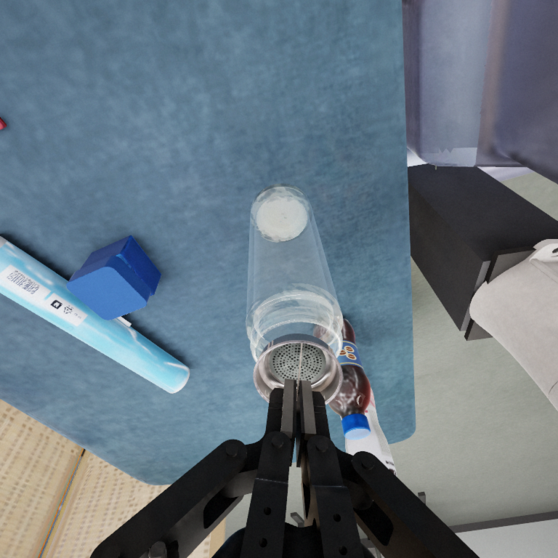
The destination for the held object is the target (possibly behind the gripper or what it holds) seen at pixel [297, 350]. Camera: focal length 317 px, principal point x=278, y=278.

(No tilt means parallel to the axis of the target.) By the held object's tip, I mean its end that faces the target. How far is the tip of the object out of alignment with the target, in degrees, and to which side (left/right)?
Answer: 3 degrees, right
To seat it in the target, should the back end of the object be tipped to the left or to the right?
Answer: right
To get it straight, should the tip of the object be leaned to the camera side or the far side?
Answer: Lean it 17° to the camera side.
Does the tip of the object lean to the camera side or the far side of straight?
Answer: It leans to the far side, by 17°.
